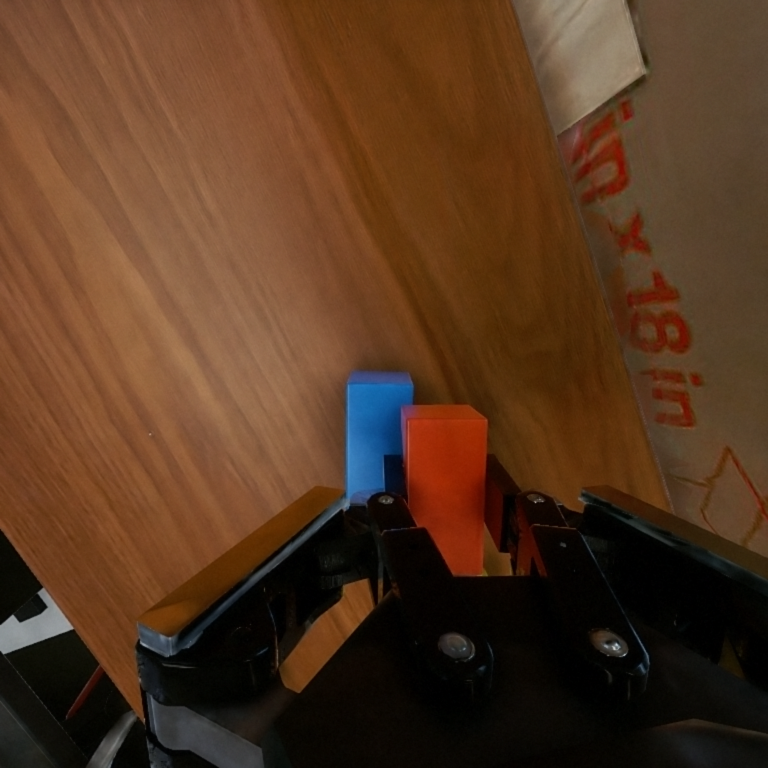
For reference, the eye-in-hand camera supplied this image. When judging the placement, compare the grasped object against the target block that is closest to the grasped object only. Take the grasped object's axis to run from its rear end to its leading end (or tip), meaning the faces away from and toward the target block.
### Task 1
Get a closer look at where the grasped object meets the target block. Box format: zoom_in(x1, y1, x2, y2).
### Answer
zoom_in(340, 350, 610, 620)
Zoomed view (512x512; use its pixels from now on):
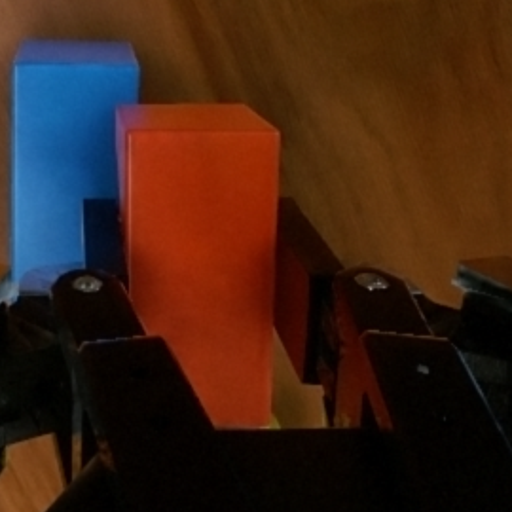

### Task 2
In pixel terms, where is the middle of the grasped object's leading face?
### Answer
(178, 232)

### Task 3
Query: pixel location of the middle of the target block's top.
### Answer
(72, 190)

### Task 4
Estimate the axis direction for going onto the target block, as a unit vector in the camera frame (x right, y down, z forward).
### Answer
[0.00, -0.22, 0.98]

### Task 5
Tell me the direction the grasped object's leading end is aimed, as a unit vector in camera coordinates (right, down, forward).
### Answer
[-0.01, -0.12, 0.99]

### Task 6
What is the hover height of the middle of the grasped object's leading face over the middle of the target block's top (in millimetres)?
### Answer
4

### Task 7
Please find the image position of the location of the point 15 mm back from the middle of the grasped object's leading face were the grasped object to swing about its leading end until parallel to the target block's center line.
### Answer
(187, 263)

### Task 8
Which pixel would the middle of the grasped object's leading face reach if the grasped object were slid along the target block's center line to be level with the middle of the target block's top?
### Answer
(176, 224)

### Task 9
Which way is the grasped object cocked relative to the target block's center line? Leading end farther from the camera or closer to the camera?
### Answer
Farther

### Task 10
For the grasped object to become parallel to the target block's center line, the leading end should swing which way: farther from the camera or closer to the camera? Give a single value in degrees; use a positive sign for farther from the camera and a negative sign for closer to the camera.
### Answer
-6

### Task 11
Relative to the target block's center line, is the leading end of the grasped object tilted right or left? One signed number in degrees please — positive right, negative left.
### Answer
-1

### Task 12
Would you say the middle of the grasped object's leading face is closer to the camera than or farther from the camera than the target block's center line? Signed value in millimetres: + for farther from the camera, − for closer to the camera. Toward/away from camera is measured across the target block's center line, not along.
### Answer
12

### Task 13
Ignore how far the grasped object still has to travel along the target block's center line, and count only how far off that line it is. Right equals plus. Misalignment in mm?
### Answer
23 mm

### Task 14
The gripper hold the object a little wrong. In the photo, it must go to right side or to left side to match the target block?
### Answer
Left side

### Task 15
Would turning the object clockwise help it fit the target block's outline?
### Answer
Yes.

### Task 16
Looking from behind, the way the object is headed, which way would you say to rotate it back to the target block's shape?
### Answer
Clockwise.
